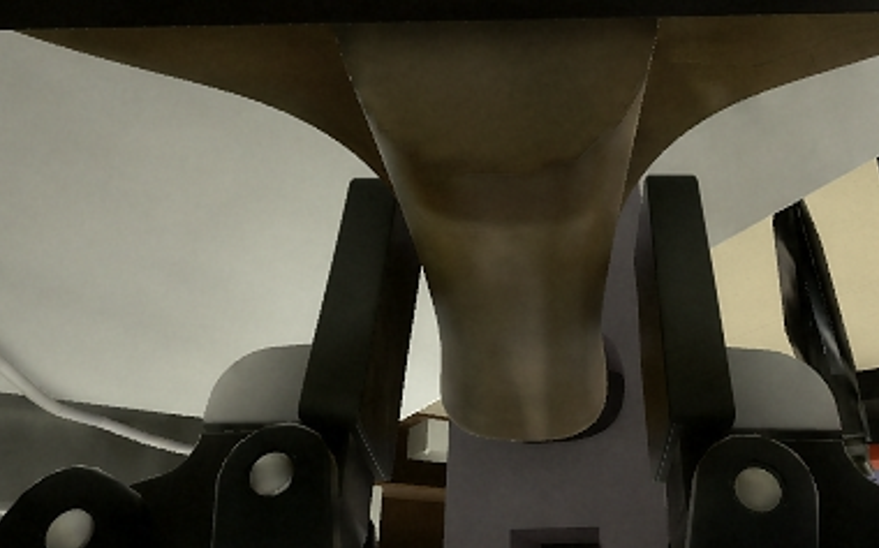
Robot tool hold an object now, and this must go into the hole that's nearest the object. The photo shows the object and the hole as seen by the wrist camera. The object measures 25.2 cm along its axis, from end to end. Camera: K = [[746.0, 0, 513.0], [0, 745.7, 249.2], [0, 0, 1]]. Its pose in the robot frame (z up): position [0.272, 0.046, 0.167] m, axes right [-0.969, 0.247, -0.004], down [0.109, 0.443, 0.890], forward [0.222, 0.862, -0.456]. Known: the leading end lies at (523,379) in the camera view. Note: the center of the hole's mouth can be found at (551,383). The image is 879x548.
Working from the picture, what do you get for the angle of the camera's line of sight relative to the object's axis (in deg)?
20°
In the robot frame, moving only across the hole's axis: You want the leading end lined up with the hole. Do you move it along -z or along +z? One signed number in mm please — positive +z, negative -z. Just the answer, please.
-8.1
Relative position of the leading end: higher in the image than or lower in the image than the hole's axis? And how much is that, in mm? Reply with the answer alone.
lower, 8.1 mm
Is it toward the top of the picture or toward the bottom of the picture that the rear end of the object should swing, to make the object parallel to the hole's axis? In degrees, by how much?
down, 3°
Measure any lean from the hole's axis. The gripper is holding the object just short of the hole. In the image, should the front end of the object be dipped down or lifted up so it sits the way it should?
up
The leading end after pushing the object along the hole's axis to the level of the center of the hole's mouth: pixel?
(553,415)
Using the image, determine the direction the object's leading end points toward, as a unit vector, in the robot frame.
[0.21, 0.98, 0.05]
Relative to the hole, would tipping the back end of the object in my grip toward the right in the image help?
No
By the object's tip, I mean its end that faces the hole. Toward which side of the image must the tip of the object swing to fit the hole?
Right
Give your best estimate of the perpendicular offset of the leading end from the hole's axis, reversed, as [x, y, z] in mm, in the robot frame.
[0.3, 0.0, -8.1]
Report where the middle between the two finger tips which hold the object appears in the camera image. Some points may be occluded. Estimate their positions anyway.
(525,215)
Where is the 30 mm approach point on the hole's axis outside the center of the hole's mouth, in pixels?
(521,341)
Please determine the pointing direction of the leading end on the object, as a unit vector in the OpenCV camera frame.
[0.03, 0.50, 0.87]
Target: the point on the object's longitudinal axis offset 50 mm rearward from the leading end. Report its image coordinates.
(516,260)
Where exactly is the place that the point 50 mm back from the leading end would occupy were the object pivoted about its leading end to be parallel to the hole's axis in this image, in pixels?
(442,278)
